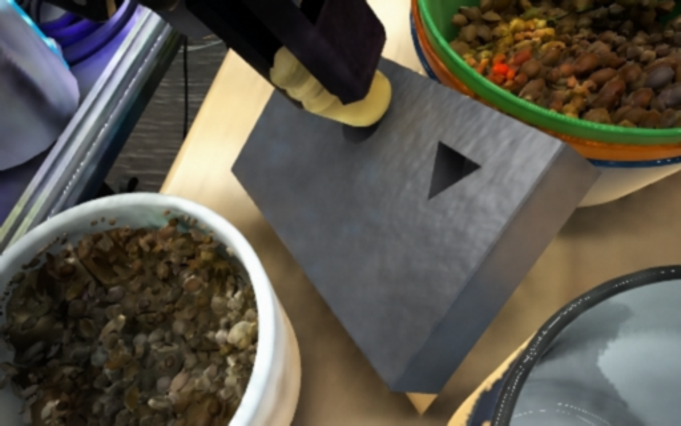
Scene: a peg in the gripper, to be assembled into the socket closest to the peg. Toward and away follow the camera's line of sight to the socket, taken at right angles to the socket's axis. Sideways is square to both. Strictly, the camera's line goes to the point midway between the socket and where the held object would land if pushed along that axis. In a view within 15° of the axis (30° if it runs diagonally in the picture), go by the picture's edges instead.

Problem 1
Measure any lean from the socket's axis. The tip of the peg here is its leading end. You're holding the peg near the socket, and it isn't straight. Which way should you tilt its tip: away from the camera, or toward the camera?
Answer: toward

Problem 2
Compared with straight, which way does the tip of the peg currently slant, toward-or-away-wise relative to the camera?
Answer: Away from the camera

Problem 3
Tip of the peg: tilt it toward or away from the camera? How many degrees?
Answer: Toward, 5°

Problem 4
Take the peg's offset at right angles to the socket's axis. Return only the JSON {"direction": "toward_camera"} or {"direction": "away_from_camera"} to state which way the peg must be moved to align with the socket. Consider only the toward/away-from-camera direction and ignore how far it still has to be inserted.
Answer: {"direction": "away_from_camera"}

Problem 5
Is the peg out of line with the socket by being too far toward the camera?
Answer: Yes

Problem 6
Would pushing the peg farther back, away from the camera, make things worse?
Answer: No

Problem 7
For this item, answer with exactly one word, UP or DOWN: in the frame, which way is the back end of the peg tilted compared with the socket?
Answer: DOWN

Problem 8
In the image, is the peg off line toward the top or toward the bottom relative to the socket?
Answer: Toward the top

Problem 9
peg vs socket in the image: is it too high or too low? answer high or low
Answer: high

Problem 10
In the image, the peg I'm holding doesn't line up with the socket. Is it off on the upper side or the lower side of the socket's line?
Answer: upper
